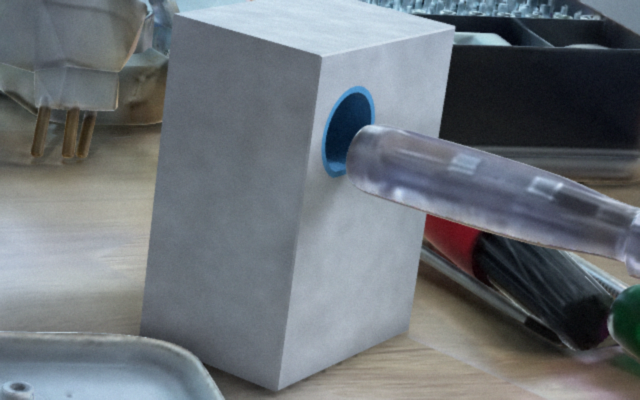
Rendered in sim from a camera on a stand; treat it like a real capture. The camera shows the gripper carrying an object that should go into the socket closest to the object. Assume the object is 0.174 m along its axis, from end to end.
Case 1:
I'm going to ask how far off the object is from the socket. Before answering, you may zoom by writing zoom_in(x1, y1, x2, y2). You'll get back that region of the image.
zoom_in(280, 10, 620, 350)
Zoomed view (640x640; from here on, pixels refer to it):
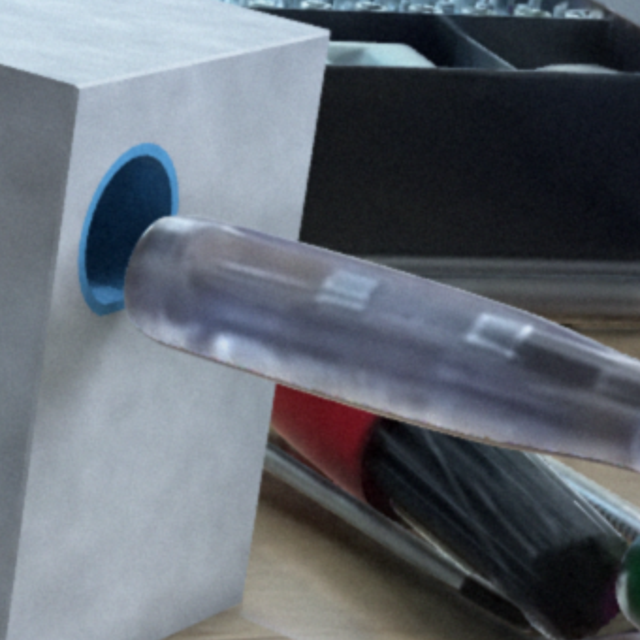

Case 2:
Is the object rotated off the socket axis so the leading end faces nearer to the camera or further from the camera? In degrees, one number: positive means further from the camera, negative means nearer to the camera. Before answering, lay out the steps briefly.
If it were straight, the object would be seen about 61° from end-on
It's seen about 60° from end-on
Its tail end leans 61 - 60 = 1° nearer to the camera, so its leading end points further from the camera
=> 1

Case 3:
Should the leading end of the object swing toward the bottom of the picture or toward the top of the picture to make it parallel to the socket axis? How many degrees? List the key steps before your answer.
Leading end at (147, 270)
50 mm back along its center line: (499, 377)
If it were straight, that would be at (500, 381)
The difference has a component of 2.6 px toward the top of the picture
At about 8.51 px/mm, that's 2.6 / 8.51 = 0.3 mm
Its tail end leans asin(0.3 / 50) = 0° that way
=> 0 deg

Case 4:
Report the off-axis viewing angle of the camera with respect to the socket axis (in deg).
60

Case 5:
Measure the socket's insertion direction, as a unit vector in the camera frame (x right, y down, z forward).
[-0.82, -0.27, 0.50]

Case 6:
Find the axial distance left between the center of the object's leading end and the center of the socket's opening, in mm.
3.5

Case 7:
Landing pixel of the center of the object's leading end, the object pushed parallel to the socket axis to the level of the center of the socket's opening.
(124, 263)
